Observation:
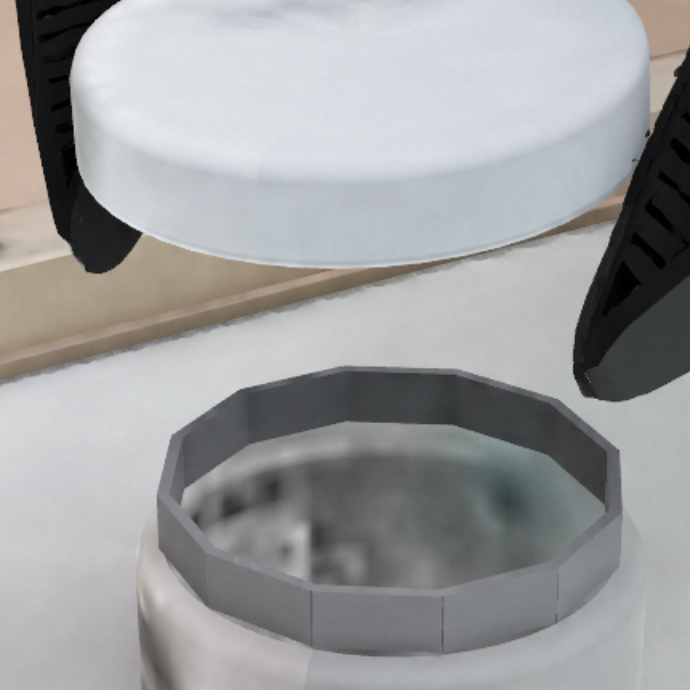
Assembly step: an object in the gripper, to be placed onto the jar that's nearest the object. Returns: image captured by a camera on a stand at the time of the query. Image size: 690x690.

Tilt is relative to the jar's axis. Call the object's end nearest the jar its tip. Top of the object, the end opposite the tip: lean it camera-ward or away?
Away
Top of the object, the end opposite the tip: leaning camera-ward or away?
Camera-ward
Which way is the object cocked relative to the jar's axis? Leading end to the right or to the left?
right
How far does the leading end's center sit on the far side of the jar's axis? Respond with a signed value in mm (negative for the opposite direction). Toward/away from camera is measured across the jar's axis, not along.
-5.5
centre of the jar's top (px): [389, 472]
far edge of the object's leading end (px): [361, 20]
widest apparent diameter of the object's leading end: 574 px
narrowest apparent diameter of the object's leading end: 247 px
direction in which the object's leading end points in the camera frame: [0.09, 0.87, 0.49]
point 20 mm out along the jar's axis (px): [391, 314]
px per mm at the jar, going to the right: 8.9
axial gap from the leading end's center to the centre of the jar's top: 43.8 mm
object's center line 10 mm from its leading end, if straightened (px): [360, 43]
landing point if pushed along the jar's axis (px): [358, 496]
